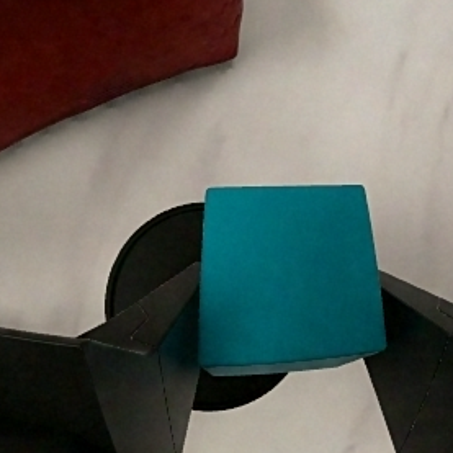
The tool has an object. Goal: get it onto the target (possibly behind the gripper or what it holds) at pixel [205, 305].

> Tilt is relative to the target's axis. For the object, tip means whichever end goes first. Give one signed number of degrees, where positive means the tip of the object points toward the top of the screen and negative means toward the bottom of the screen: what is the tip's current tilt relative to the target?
-16
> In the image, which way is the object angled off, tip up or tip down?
Tip down
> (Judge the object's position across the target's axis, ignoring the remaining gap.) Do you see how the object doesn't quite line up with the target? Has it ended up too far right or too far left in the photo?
It's ended up too far right.
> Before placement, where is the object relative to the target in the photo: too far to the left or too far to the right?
It's too far to the right.
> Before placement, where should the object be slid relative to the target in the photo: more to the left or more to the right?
It should be slid more to the left.
